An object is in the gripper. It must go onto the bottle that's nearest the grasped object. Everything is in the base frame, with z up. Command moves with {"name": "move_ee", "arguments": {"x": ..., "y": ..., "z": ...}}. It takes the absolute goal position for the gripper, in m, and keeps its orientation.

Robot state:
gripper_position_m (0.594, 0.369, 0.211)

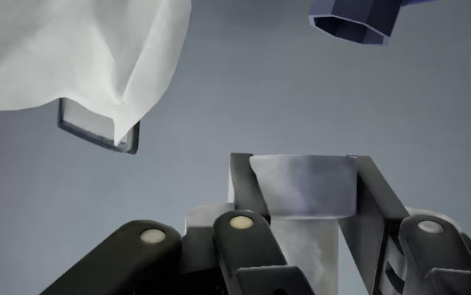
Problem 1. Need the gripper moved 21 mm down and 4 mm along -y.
{"name": "move_ee", "arguments": {"x": 0.594, "y": 0.365, "z": 0.190}}
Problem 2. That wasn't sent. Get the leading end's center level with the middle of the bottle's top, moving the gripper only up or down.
{"name": "move_ee", "arguments": {"x": 0.594, "y": 0.369, "z": 0.175}}
